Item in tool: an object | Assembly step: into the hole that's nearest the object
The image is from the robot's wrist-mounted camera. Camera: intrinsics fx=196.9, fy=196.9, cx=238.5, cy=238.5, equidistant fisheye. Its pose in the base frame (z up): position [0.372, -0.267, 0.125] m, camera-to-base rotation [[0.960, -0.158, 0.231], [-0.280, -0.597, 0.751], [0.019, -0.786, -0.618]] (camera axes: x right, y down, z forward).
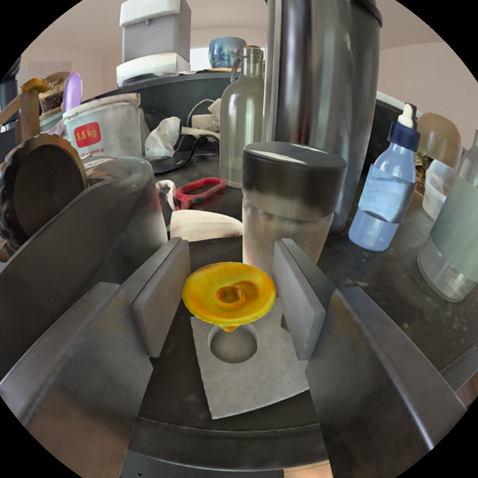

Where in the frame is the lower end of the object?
(229, 315)
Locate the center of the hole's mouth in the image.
(233, 339)
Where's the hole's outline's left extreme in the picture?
(207, 339)
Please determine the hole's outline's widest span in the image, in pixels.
51 px
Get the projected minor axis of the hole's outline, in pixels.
45 px
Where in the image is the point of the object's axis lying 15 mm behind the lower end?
(229, 291)
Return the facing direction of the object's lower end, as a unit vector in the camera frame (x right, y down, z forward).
[-0.02, 0.89, 0.45]
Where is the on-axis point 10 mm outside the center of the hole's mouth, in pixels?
(233, 331)
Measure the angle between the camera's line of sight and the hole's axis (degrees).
23°
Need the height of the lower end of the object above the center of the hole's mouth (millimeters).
18.6 mm
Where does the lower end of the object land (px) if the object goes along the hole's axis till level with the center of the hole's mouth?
(230, 332)
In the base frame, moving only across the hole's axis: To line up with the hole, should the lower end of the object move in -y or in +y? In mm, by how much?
-y, 4.3 mm
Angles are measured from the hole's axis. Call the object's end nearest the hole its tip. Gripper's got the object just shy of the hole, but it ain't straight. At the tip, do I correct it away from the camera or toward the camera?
Away
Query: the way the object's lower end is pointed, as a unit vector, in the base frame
[-0.06, -0.19, -0.98]
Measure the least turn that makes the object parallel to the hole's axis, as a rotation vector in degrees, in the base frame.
[11, -3, 0]
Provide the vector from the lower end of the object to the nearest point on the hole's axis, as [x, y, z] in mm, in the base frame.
[0.6, -4.3, 0.0]
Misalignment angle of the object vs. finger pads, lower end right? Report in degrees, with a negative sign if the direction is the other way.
0
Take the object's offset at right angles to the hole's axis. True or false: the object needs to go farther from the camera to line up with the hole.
False
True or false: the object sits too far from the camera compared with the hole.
True
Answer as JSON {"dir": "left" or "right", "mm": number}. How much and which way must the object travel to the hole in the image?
{"dir": "right", "mm": 1.6}
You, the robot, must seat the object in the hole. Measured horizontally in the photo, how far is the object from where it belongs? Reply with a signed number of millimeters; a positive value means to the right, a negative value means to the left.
-1.6 mm
